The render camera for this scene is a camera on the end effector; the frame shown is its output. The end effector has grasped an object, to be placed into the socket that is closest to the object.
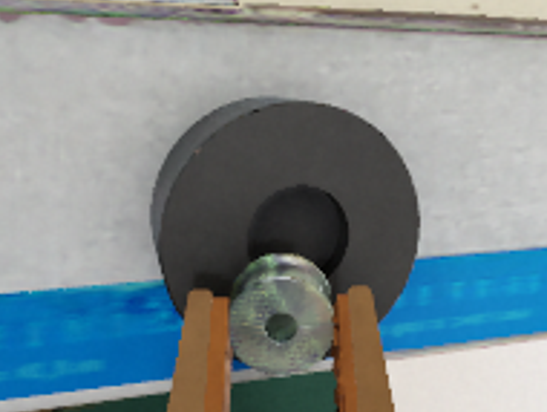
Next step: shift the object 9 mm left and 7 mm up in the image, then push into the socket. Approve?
Not yet. That move goes the wrong way. Swing the object's rear end 16° right and 7° up in the image, pivoting on its leading end. Move the object 9 mm right and 7 mm up in the image. Then guide it straight in.
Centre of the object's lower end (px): (281, 299)
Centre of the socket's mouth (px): (299, 238)
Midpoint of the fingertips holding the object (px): (280, 308)
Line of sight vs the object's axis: 28°
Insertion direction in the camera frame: [-0.31, -0.12, 0.94]
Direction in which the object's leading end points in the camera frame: [-0.04, -0.25, 0.97]
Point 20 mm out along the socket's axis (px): (328, 264)
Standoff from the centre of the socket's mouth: 18 mm
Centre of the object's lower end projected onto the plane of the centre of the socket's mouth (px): (260, 272)
